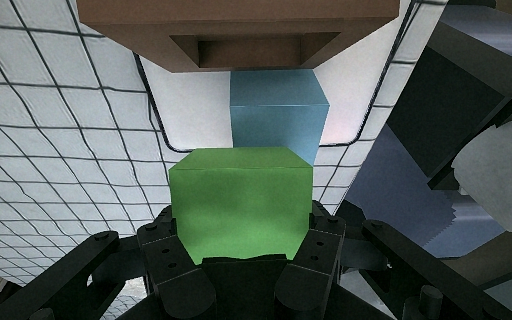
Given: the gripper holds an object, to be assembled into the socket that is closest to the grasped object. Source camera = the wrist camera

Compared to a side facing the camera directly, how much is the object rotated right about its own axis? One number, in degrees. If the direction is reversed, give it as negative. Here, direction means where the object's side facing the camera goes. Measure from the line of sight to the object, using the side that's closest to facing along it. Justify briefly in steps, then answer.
Across its leading end, its midline runs from [185, 156] to [297, 153]
Square to the camera, that would run from [184, 156] to [297, 153]
So it's rolled about 0°
=> 0
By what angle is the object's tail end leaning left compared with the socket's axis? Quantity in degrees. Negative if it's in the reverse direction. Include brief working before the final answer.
Leading end at [242, 154]
50 mm back along its center line: [244, 227]
If it were straight, that would be at [245, 226]
The difference has a component of 1.4 px left
At about 1.47 px/mm, that's 1.4 / 1.47 = 1.0 mm
Its tail end leans asin(1.0 / 50) = 1° that way, so its leading end points right
=> 1
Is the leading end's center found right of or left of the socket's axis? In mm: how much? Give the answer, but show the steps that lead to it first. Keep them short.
Leading end at [242, 154], socket at [252, 54]
Gap along the axis ≈ 59.4 mm
Pushed straight in, it lands at [237, 54]
Its miss has a component of 15.7 px left
Scale that way ≈ 1.7 px/mm
Offset = 15.7 / 1.7 = 9.2 mm
=> left, 9.2 mm
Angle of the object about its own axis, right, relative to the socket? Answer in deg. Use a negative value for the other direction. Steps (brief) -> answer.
Across its leading end, its midline runs from [185, 156] to [297, 153]
Matched to the socket, that would run from [185, 156] to [297, 153]
So it's rolled about 0°
=> 0
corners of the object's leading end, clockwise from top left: [167, 169], [195, 147], [286, 145], [314, 165]
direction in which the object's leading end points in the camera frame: [-0.02, -0.98, -0.20]
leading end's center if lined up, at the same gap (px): [256, 153]
